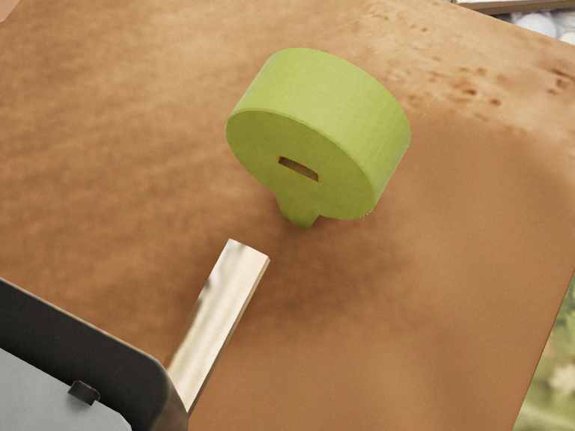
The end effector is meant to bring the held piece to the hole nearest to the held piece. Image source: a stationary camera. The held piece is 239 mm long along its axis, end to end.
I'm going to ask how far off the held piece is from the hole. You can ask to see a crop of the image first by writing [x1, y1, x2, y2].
[120, 80, 420, 380]
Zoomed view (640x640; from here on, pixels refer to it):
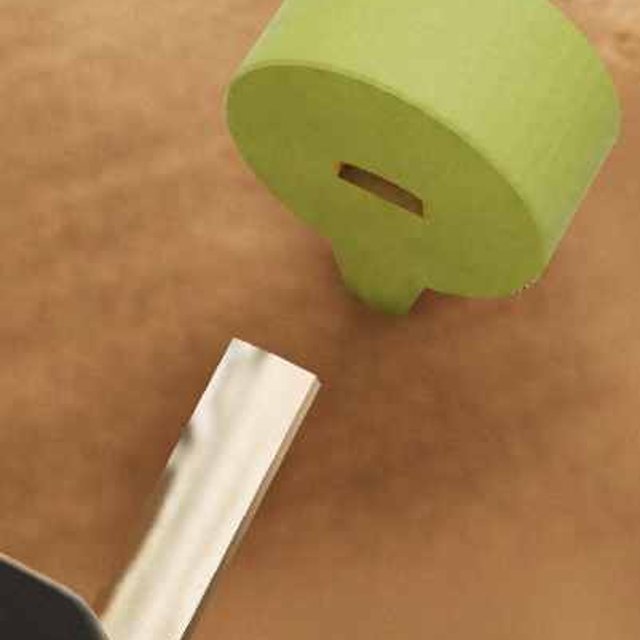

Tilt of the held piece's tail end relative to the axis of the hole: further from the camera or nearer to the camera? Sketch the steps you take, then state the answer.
If it were straight, the held piece would be seen about 70° from end-on
It's seen about 79° from end-on
Its tail end leans 79 - 70 = 9° further from the camera, so its leading end points nearer to the camera
Answer: Further
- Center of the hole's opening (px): (380, 187)
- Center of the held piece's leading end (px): (275, 359)
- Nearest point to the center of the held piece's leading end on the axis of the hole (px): (274, 359)
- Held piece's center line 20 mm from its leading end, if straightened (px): (199, 484)
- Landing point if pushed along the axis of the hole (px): (381, 187)
